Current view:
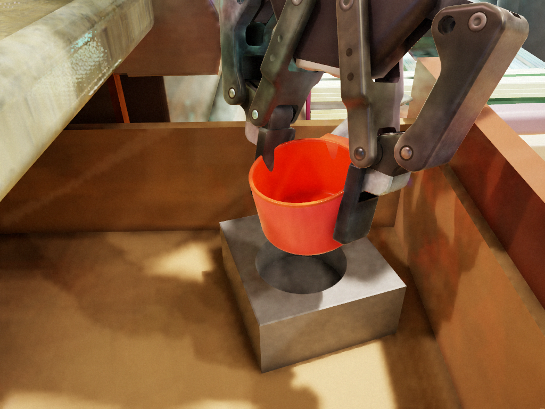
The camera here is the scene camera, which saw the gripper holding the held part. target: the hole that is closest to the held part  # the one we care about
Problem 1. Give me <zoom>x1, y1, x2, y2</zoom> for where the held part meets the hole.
<zoom>180, 60, 500, 380</zoom>
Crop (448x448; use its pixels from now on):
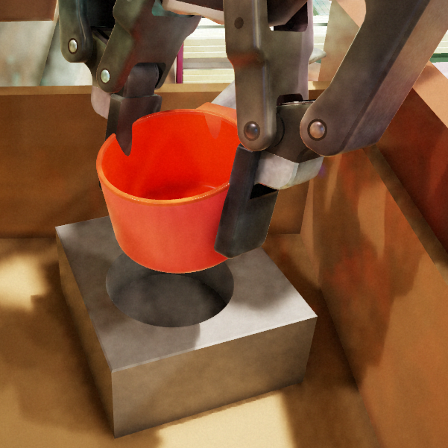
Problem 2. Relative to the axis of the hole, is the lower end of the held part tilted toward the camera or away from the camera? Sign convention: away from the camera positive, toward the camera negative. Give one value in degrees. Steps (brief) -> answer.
Lower end at [184, 227]
30 mm back along its center line: [175, 163]
If it were straight, that would be at [187, 158]
The difference has a component of 4.5 px toward the camera
At about 1.52 px/mm, that's 4.5 / 1.52 = 3.0 mm
Its top leans asin(3.0 / 30) = 6° that way, so its lower end points away from the camera
Answer: +6
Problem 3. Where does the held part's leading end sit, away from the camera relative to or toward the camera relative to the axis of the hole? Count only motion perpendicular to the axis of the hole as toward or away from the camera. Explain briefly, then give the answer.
Lower end at [184, 227], hole at [169, 280]
Gap along the axis ≈ 41.3 mm
Pushed straight in, it lands at [180, 307]
Its miss has a component of 26.7 px toward the camera
Scale that way ≈ 1.65 px/mm
Offset = 26.7 / 1.65 = 16.2 mm
Answer: Toward
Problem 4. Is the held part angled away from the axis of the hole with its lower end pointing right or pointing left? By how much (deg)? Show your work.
Lower end at [184, 227]
30 mm back along its center line: [175, 163]
If it were straight, that would be at [187, 158]
The difference has a component of 11.8 px left
At about 2.92 px/mm, that's 11.8 / 2.92 = 4.0 mm
Its top leans asin(4.0 / 30) = 8° that way, so its lower end points right
Answer: Right, 8°
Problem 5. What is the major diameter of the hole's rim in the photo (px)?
128 px
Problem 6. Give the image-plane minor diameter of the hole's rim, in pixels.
86 px
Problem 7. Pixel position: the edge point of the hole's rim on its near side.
[167, 327]
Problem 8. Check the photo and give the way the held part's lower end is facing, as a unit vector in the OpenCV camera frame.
[0.16, 0.75, 0.64]
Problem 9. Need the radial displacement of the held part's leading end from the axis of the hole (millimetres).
17.0 mm
